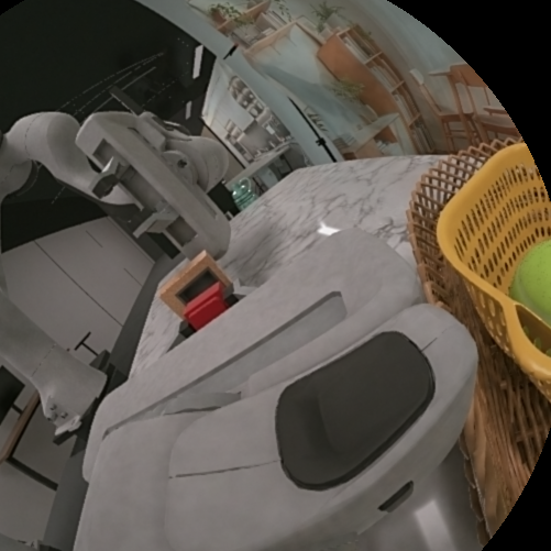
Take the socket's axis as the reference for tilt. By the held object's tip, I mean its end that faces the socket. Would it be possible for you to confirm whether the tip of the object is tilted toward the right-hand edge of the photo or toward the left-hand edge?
It is tilted toward the right-hand edge.
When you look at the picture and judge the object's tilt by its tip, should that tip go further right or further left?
The tip should go further left.
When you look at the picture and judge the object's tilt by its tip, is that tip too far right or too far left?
The tip is too far right.
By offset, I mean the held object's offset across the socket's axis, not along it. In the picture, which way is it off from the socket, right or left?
right
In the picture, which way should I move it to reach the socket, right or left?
left
